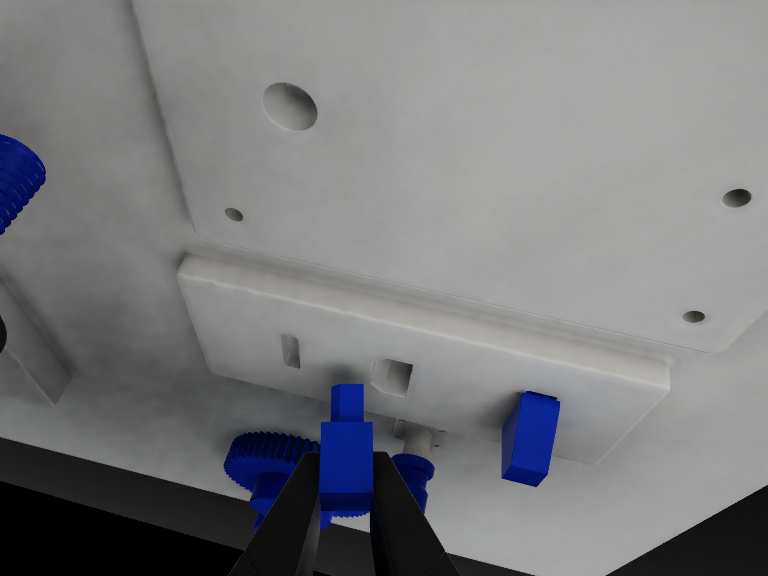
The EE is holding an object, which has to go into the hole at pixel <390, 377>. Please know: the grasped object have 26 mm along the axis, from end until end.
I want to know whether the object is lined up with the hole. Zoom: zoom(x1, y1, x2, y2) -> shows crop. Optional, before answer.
zoom(250, 290, 490, 530)
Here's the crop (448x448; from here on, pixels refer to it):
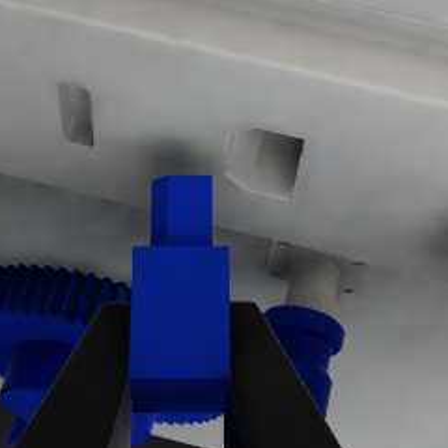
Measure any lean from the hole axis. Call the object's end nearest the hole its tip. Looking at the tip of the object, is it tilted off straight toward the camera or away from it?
Toward
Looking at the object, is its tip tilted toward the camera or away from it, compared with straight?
toward
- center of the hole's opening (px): (261, 164)
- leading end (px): (181, 197)
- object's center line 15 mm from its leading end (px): (179, 306)
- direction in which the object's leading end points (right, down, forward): [-0.02, -0.86, 0.51]
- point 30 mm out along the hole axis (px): (209, 372)
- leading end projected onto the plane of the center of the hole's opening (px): (195, 149)
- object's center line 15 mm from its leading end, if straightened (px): (151, 299)
